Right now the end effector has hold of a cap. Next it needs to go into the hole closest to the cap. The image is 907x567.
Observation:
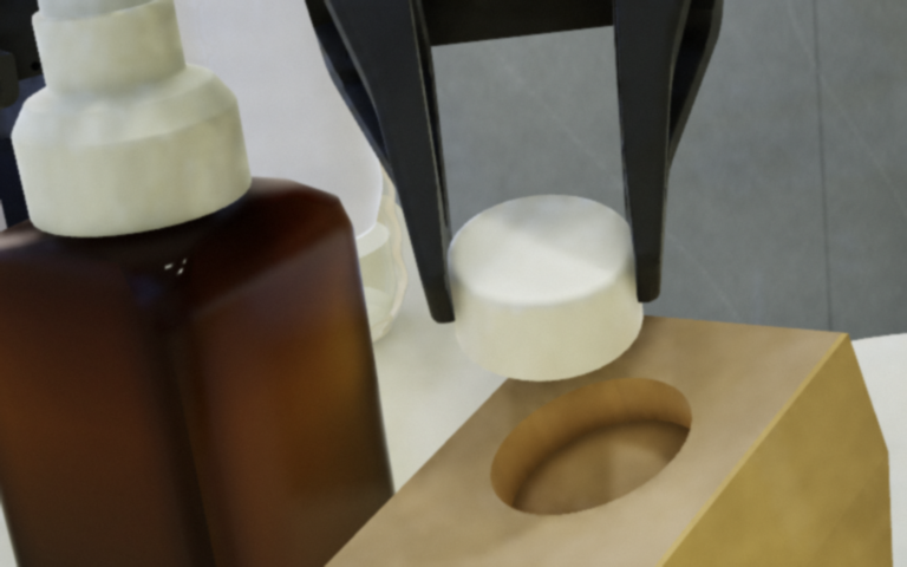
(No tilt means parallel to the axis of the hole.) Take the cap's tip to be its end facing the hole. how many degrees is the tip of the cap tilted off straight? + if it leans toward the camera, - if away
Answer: -12°

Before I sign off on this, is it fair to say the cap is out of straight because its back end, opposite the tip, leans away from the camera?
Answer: No

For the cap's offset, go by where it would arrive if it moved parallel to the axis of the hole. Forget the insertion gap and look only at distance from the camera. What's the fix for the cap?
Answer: Move it toward the camera.

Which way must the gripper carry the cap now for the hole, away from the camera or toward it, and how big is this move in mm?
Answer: Toward the camera, 11.3 mm.

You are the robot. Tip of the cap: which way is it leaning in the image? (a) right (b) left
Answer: b

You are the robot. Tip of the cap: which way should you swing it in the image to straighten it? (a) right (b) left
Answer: a
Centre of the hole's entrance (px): (589, 443)
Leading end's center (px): (548, 319)
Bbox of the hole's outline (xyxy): [490, 377, 691, 514]
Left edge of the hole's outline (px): (491, 485)
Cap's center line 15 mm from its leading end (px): (540, 245)
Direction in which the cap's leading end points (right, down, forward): [0.12, 0.79, 0.60]
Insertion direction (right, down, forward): [0.38, 0.82, 0.43]
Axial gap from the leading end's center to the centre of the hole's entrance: 17.5 mm
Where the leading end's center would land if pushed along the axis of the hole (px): (585, 404)
